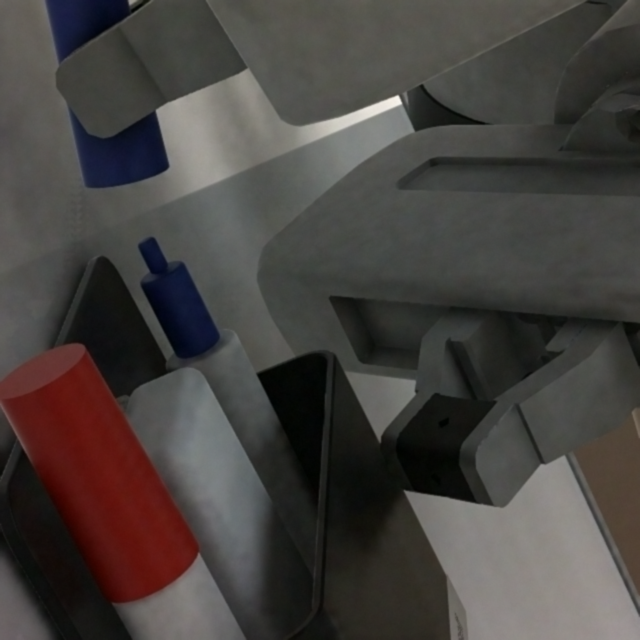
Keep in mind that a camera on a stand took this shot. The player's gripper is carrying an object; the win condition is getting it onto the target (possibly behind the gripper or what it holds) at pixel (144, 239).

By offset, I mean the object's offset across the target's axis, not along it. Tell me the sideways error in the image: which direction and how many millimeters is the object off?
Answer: Right, 3.1 mm
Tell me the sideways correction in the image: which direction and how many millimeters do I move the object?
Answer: Left, 3.1 mm
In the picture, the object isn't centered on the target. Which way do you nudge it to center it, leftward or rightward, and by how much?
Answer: Leftward, 3.1 mm
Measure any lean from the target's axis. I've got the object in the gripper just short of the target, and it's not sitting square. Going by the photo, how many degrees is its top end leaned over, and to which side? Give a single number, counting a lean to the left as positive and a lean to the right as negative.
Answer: -14°
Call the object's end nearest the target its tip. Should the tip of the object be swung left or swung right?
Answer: It should be swung right.
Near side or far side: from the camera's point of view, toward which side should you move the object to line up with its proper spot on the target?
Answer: Far side
